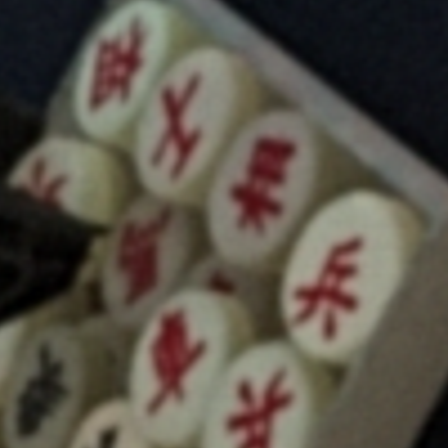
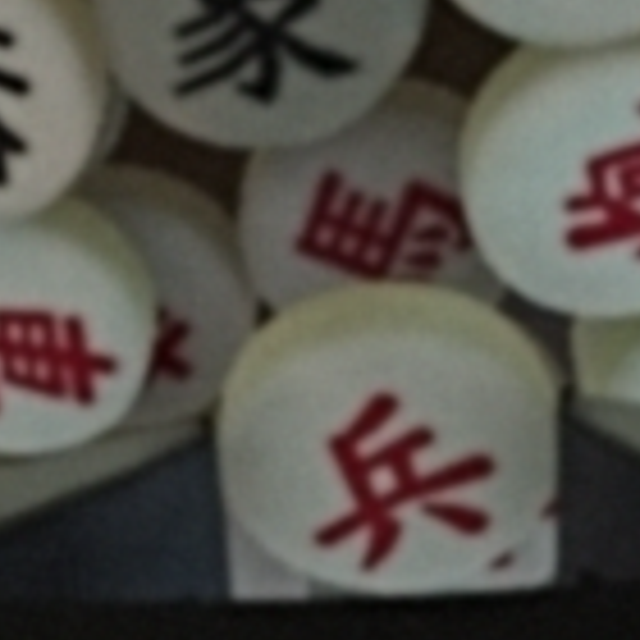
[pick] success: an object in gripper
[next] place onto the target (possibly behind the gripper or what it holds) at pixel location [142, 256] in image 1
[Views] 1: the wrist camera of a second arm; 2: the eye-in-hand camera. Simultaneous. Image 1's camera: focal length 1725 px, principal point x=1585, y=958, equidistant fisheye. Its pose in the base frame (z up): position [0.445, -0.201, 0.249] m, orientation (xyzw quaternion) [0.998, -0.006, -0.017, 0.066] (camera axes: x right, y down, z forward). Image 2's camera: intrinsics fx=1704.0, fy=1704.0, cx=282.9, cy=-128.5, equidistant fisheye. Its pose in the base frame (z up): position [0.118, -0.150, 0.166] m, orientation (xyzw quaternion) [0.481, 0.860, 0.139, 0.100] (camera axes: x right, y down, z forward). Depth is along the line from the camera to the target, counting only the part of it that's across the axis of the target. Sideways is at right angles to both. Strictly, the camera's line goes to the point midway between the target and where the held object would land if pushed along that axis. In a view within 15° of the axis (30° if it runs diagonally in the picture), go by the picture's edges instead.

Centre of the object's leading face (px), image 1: x=69, y=223
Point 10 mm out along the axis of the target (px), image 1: x=103, y=246
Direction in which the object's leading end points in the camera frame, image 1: [0.02, -0.14, 0.99]
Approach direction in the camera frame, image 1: [0.03, -0.13, 0.99]
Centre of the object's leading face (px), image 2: x=388, y=405
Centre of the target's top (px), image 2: x=383, y=243
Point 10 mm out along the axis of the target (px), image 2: x=384, y=304
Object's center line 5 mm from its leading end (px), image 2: x=388, y=444
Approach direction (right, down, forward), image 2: [0.04, -0.33, 0.94]
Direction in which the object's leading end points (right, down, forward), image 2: [0.05, -0.34, 0.94]
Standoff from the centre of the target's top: 20.8 mm
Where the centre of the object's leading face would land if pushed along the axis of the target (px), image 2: x=385, y=268
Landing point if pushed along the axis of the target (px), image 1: x=150, y=245
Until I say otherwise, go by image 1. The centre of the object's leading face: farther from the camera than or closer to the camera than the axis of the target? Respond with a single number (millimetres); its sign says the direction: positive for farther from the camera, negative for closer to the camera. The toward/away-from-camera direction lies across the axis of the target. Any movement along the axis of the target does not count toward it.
-1.4
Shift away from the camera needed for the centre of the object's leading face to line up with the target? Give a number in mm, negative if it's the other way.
1.4
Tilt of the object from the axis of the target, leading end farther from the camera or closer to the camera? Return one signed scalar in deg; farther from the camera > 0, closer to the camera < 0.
1
